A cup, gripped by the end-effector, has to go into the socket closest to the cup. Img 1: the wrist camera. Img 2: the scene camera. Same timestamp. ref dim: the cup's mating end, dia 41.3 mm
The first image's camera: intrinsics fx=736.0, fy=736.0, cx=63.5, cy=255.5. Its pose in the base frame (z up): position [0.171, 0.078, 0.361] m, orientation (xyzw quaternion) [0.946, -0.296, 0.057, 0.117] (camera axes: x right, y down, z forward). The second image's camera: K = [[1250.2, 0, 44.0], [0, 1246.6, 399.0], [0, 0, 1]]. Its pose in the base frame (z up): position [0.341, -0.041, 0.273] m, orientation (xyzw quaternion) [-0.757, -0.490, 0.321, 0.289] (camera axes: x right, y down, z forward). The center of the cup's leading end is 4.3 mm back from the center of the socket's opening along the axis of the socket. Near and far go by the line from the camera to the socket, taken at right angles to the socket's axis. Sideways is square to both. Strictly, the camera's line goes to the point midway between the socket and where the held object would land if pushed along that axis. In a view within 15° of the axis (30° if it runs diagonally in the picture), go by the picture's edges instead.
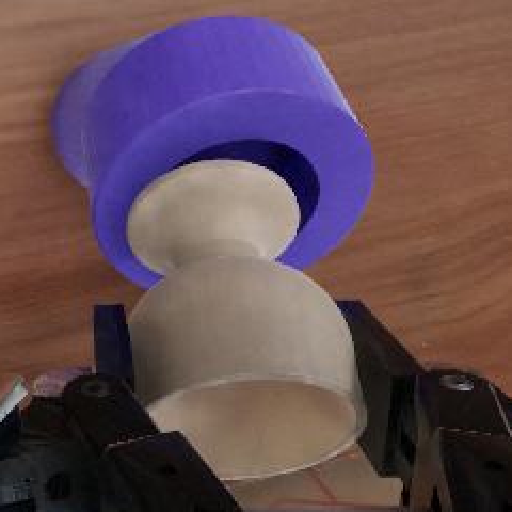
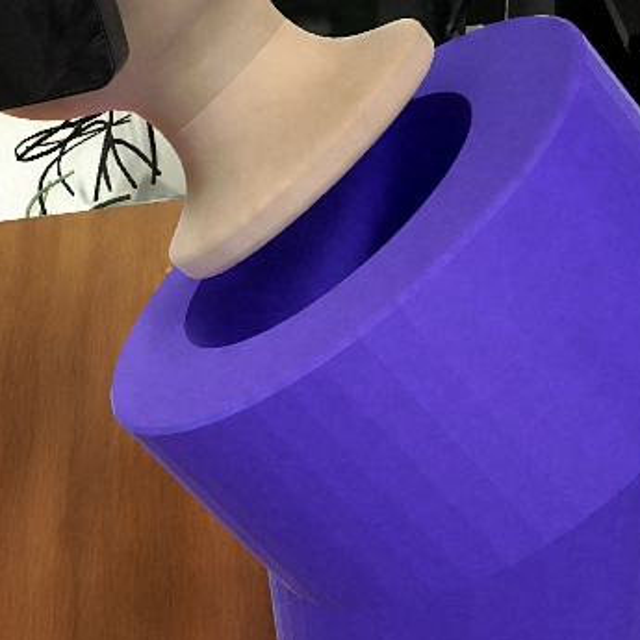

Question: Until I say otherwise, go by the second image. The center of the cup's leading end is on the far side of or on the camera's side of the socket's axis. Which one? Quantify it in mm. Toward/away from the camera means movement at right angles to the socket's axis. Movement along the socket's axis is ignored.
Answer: 6 mm to the far side
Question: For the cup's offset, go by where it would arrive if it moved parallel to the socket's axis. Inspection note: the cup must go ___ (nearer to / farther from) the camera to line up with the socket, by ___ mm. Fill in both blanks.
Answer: Nearer to, 6 mm
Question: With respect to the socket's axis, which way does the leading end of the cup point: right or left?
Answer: right
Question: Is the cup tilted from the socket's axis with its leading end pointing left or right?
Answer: right
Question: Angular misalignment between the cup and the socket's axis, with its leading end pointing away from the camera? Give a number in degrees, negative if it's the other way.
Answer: -6
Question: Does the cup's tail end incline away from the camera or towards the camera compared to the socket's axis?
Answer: away
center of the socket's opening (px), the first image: (232, 208)
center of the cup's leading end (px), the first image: (210, 217)
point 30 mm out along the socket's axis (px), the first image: (262, 299)
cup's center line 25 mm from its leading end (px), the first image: (223, 300)
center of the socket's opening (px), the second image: (318, 218)
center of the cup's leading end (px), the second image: (308, 165)
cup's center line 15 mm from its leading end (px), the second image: (225, 80)
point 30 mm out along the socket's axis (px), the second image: (156, 37)
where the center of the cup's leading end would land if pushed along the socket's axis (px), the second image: (330, 189)
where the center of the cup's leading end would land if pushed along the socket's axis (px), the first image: (206, 206)
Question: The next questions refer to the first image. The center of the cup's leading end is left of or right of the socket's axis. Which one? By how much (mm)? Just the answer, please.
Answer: 6 mm left
